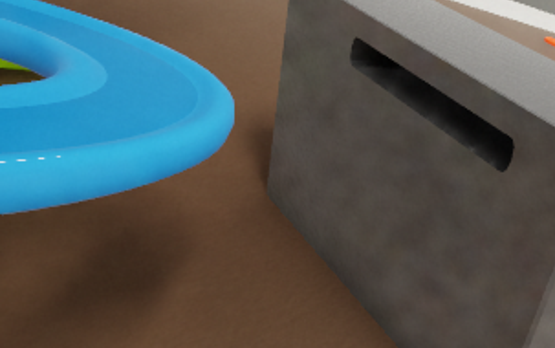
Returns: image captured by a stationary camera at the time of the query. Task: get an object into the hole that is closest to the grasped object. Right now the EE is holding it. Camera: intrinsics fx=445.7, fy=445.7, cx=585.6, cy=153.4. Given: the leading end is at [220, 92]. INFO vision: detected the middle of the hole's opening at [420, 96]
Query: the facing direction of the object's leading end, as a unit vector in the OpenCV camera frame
[0.50, 0.02, 0.87]
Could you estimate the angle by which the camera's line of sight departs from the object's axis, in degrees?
69.5
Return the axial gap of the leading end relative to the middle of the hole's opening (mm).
30
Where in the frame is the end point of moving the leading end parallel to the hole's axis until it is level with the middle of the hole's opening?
[419, 94]
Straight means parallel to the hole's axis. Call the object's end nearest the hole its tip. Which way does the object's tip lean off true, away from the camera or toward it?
Away
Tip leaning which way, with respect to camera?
Away from the camera.
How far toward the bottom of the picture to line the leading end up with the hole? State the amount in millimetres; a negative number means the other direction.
0
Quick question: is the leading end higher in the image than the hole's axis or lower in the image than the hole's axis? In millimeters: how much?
0 mm
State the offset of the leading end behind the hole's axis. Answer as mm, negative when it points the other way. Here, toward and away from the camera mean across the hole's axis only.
0
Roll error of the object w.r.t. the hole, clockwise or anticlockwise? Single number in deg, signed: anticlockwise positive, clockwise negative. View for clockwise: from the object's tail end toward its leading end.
1.3
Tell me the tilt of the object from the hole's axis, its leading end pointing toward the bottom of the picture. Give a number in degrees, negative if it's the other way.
7.3
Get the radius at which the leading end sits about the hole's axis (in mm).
0
